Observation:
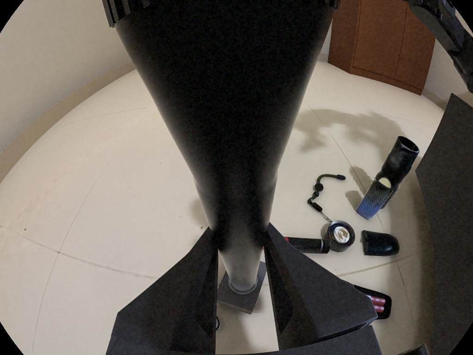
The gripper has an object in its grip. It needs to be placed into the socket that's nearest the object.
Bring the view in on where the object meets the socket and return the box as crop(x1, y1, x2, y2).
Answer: crop(200, 220, 300, 320)
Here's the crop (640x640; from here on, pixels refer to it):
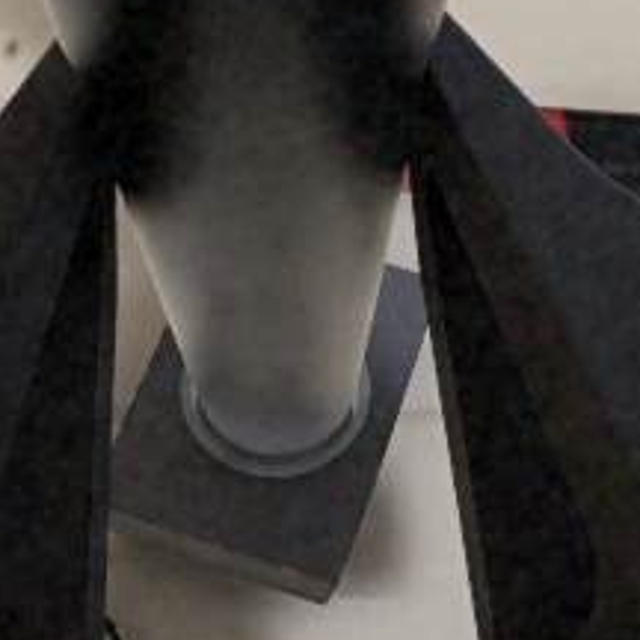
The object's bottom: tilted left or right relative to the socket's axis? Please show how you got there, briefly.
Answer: Bottom at (276, 379)
50 mm back along its center line: (271, 308)
If it were straight, that would be at (282, 284)
The difference has a component of 9.9 px left
At about 7.28 px/mm, that's 9.9 / 7.28 = 1.4 mm
Its tail end leans asin(1.4 / 50) = 2° that way, so its bottom points right
So: Right
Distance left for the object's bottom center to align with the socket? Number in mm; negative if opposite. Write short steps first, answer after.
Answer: Bottom at (276, 379), socket at (275, 387)
Gap along the axis ≈ 4.4 mm
Pushed straight in, it lands at (276, 386)
Its miss has a component of 1.1 px right
Scale that way ≈ 5.67 px/mm
Offset = 1.1 / 5.67 = 0.2 mm
So: 0.2
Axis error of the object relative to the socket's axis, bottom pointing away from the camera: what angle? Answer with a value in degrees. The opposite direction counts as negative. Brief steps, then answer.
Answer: If it were straight, the object would be seen about 16° from end-on
It's seen about 12° from end-on
Its tail end leans 16 - 12 = 4° closer to the camera, so its bottom points farther from the camera
So: 4
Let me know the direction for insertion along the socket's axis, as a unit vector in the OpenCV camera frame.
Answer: [0.01, 0.72, 0.69]
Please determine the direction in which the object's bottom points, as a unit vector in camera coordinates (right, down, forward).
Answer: [0.05, 0.67, 0.74]
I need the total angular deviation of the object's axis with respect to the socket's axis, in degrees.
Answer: 4 degrees
